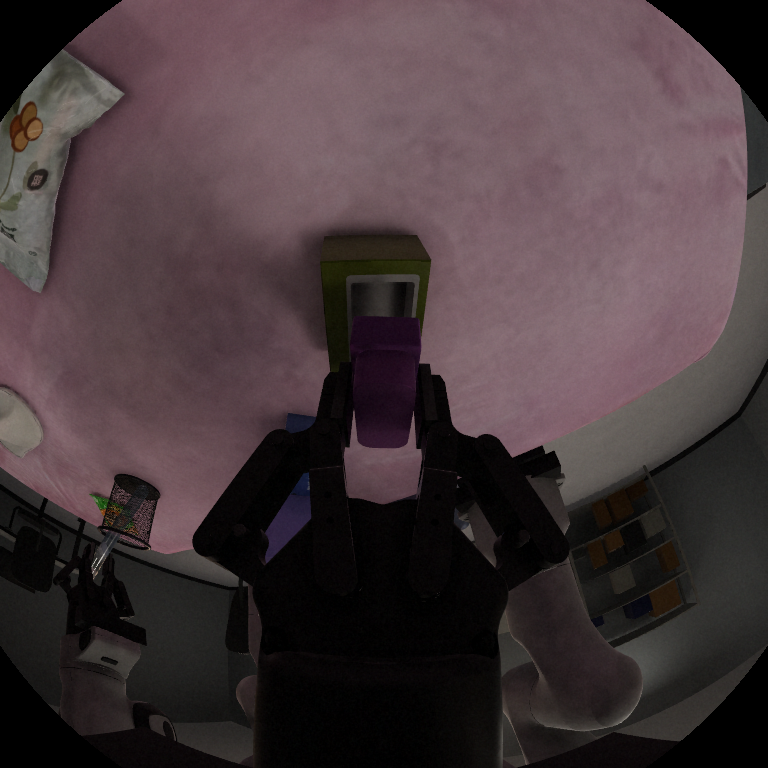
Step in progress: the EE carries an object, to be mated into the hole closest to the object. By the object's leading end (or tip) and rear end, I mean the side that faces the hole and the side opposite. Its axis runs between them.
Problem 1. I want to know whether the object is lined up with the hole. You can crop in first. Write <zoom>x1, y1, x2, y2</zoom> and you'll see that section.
<zoom>250, 220, 470, 440</zoom>
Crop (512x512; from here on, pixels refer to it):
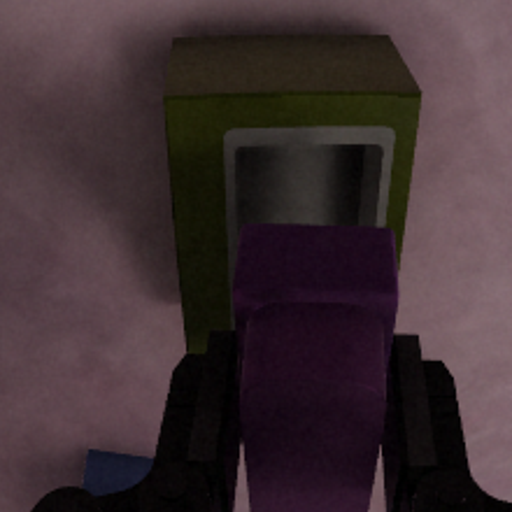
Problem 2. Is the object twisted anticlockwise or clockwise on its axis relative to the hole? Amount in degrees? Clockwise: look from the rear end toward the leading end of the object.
Anticlockwise, 1°
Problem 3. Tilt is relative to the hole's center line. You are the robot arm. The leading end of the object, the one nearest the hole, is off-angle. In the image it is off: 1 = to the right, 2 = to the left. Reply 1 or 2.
1
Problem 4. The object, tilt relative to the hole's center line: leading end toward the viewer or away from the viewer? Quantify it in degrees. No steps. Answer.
Toward, 6°
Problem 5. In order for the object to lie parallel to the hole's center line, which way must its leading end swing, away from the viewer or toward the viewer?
Away
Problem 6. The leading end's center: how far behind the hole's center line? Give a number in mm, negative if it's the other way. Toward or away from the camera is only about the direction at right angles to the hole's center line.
-0.3
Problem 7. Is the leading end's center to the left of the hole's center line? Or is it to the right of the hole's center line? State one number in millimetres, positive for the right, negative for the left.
-0.6
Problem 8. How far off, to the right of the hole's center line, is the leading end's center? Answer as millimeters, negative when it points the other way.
-0.6
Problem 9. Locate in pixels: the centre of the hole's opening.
(305, 259)
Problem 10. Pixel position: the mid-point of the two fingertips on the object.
(313, 382)
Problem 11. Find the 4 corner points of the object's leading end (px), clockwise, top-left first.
(239, 222), (395, 227), (370, 409), (252, 405)
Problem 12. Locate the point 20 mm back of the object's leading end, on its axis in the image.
(312, 399)
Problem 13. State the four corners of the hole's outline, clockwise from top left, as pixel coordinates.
(234, 146), (384, 144), (362, 351), (241, 356)
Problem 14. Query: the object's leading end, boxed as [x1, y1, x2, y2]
[239, 222, 395, 409]
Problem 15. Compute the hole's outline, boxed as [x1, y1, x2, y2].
[234, 144, 384, 356]
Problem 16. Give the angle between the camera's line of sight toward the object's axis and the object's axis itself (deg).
49°
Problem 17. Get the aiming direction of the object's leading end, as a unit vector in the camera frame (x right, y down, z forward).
[0.02, -0.79, 0.61]
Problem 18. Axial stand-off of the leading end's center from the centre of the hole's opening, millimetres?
26.9 mm
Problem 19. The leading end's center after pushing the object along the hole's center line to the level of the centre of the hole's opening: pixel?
(303, 259)
